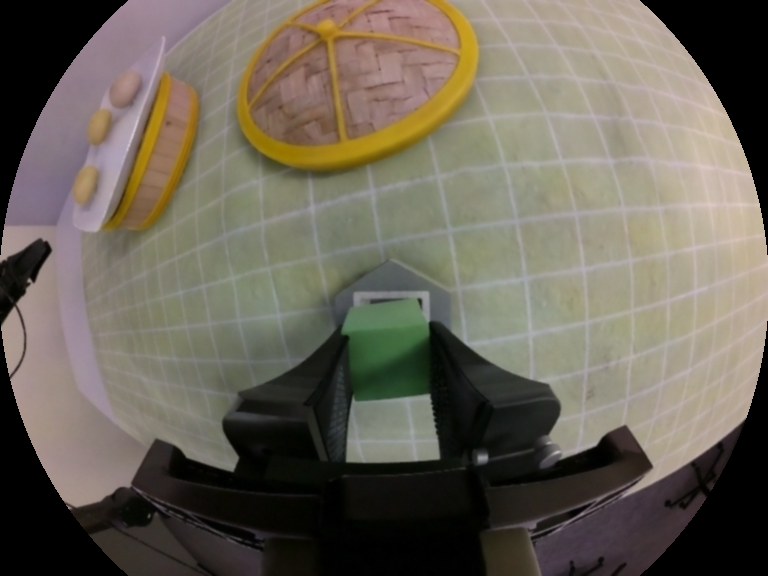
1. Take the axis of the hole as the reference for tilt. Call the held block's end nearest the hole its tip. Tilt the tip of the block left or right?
Right
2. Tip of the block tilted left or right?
Left
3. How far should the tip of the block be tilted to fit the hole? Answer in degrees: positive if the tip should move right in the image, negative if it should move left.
+14°
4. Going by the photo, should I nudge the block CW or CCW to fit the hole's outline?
Nudge it 5° CW.
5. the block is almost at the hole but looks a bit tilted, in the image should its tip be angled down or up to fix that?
its tip should be angled down.
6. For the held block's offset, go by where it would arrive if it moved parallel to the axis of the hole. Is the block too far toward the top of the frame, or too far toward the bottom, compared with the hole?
Too far toward the top
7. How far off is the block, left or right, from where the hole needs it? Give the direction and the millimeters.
1.1 mm right
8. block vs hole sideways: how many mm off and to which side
1.1 mm, right
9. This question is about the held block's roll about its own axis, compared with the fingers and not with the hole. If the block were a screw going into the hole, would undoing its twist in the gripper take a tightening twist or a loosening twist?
It would take a tightening twist of 7 degrees.
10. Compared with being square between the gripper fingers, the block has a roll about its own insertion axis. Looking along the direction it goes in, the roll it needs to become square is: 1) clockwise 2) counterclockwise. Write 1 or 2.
1
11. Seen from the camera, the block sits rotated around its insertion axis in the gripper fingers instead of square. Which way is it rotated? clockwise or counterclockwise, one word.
counterclockwise
